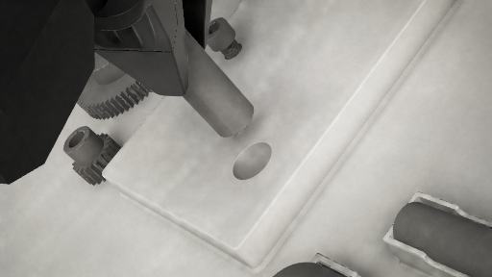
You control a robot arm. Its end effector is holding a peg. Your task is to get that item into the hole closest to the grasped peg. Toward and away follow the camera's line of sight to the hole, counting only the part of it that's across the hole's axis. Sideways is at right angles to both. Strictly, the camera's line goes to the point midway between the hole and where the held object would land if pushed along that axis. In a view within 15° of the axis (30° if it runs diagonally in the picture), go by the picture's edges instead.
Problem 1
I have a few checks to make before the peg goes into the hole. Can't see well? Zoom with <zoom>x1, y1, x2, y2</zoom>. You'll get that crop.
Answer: <zoom>150, 80, 320, 250</zoom>
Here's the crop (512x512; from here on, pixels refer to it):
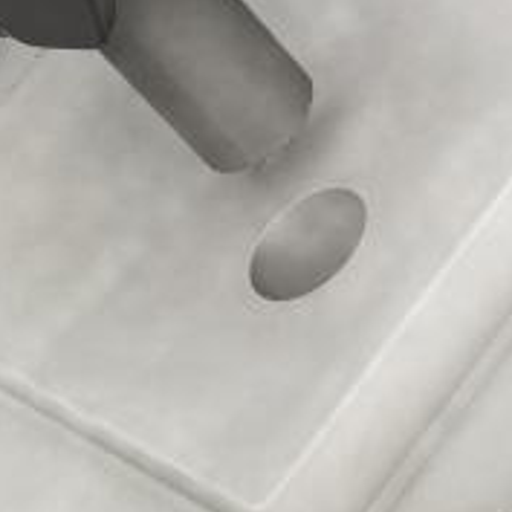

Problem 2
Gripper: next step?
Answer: Move the peg 6 mm to the left and 2 mm nearer to the camera. Then push it straight in.
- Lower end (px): [258, 121]
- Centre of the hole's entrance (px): [306, 242]
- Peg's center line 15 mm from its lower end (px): [185, 41]
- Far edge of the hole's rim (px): [279, 213]
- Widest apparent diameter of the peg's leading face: 135 px
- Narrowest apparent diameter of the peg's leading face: 76 px
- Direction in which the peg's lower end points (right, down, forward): [0.55, 0.60, 0.59]
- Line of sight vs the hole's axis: 54.4 degrees
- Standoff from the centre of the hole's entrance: 16 mm
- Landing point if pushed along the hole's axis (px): [334, 203]
